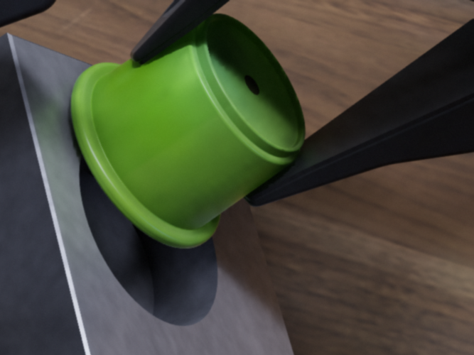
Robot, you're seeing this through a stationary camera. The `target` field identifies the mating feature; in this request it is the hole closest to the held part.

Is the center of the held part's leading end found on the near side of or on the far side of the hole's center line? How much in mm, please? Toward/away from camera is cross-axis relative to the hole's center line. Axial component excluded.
6 mm to the far side

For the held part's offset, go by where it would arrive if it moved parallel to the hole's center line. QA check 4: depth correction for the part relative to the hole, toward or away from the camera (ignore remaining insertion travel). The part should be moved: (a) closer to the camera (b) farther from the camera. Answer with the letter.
a

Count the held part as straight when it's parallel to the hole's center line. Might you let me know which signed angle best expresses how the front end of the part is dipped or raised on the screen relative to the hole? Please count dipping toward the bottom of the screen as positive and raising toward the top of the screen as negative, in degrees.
+5°

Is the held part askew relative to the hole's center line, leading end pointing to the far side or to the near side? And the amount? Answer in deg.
1° to the far side

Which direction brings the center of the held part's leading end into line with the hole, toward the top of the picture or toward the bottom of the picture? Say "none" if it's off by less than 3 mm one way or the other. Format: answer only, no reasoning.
Down

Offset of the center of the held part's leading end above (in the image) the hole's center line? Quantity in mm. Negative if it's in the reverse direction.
+15
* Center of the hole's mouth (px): [152, 223]
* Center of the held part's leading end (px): [145, 157]
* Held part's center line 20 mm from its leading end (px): [206, 115]
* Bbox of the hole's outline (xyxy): [79, 124, 217, 325]
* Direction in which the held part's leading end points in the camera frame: [-0.74, 0.43, 0.51]
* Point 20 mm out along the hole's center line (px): [219, 190]
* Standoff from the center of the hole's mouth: 3 mm
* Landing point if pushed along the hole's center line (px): [136, 162]
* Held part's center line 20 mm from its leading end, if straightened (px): [210, 122]
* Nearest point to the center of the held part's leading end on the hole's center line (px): [162, 219]
